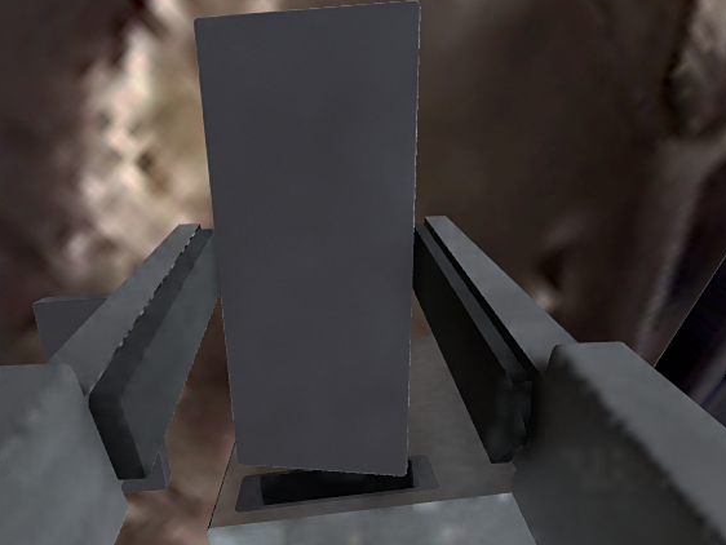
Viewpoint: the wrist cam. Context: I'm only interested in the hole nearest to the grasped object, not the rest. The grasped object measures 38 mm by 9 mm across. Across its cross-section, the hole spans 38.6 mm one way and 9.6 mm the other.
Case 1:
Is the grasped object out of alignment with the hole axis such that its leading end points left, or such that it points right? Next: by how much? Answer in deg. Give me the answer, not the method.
5 degrees left

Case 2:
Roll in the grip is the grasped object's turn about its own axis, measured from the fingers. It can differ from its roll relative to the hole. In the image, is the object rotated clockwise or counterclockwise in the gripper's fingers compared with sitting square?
clockwise

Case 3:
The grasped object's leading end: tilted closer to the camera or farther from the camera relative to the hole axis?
farther

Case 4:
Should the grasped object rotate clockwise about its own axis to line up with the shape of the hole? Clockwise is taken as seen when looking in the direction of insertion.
no

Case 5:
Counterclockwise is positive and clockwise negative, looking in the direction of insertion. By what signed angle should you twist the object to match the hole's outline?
+9°

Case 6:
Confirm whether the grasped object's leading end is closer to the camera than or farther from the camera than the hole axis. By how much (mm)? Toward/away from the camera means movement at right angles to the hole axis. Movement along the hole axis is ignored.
1.9 mm closer

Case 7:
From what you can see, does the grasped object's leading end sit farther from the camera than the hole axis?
no
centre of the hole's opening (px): (335, 481)
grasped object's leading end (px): (322, 458)
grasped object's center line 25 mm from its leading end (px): (318, 359)
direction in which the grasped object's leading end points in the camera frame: [0.03, 0.96, 0.26]
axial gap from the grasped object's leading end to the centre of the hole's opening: 8.6 mm
